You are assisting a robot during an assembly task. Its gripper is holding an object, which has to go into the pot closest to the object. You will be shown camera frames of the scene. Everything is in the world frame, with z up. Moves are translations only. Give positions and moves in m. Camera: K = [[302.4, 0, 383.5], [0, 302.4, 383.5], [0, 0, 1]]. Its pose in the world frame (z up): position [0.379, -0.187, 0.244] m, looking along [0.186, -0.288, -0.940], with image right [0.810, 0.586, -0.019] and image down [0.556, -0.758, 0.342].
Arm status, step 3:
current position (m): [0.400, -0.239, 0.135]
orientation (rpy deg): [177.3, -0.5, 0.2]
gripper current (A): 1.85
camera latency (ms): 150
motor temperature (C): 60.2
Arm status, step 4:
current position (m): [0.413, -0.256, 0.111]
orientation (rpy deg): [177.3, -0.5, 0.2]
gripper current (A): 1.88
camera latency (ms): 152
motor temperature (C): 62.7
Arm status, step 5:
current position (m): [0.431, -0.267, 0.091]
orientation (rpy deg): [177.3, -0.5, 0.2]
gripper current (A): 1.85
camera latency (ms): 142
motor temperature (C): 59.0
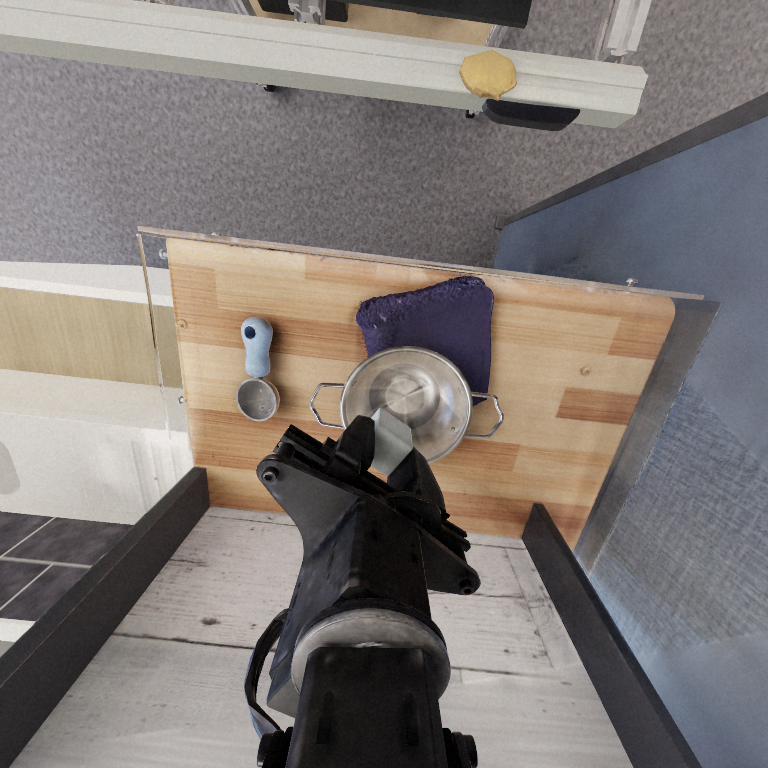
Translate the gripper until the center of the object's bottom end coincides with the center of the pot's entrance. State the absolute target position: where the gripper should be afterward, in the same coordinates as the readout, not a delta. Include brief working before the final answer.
Now at [0.431, -0.267, 0.091]
Move by [0.014, 0.007, -0.034]
x: 0.431 + 0.014 = 0.445
y: -0.267 + 0.007 = -0.260
z: 0.091 - 0.034 = 0.057
Final answer: [0.445, -0.260, 0.057]
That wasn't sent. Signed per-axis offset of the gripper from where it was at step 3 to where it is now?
[0.031, -0.028, -0.044]
